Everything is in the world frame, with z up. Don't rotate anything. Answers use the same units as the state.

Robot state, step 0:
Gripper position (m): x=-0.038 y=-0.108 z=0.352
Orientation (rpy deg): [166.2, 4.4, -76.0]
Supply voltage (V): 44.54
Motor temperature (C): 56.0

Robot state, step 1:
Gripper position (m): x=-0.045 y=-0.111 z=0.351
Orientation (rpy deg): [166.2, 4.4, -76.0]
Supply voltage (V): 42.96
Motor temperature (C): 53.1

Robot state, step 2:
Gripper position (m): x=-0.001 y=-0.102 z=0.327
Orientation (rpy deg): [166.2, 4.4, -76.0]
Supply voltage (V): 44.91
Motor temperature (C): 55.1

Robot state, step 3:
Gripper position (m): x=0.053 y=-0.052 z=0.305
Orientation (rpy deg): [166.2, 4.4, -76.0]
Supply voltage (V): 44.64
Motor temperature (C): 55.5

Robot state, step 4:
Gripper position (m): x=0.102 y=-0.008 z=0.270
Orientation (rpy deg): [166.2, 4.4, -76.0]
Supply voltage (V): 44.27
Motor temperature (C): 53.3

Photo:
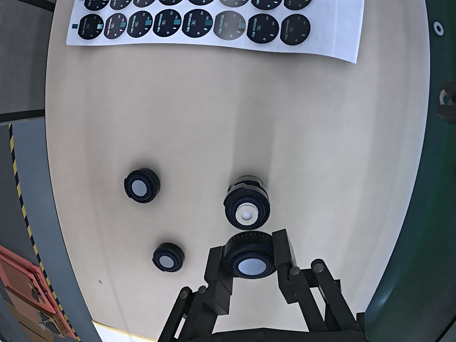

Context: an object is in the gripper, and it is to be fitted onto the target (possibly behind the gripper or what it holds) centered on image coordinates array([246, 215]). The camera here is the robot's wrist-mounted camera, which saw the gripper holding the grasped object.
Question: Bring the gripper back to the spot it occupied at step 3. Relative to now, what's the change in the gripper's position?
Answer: x=-0.049 y=-0.044 z=0.035

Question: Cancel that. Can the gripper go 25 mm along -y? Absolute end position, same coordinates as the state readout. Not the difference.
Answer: x=0.102 y=-0.033 z=0.270

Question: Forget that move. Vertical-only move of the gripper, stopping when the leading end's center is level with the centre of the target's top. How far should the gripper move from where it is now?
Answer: x=0.000 y=0.000 z=-0.027

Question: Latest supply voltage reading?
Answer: 44.27 V
